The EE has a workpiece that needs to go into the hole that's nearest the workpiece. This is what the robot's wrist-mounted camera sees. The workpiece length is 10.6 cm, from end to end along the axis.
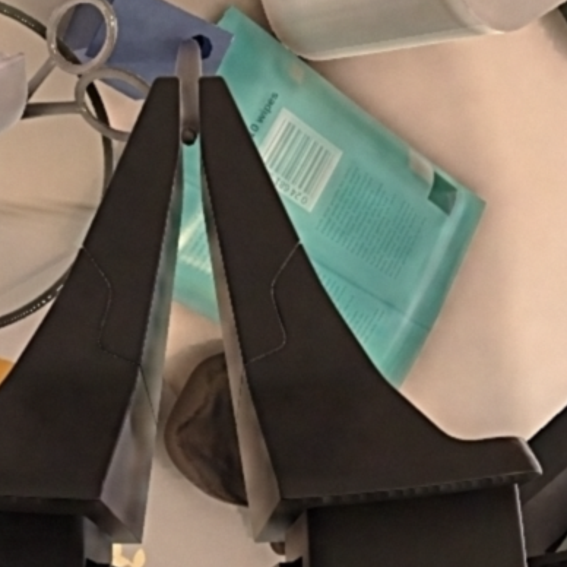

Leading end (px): [189, 47]
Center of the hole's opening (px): [200, 47]
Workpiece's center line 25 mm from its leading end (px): [189, 61]
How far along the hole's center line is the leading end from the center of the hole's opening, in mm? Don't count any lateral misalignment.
Hard to tell when looking along the axis: about 0 to 15 mm. A look from the side would settle it.
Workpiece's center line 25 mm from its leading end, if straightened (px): [196, 53]
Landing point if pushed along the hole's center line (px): [189, 47]
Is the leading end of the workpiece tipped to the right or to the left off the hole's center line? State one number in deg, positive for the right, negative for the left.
+4
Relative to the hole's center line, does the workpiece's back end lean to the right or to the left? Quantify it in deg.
4 degrees left
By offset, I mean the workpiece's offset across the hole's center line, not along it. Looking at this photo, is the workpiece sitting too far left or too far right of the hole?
It's sitting too far left.
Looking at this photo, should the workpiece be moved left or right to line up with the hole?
It should be moved right.
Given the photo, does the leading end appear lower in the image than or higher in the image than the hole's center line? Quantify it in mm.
0.1 mm higher
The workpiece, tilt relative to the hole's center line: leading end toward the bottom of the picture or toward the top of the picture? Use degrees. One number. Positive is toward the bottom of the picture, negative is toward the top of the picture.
-4
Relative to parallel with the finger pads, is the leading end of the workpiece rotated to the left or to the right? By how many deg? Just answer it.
0 degrees
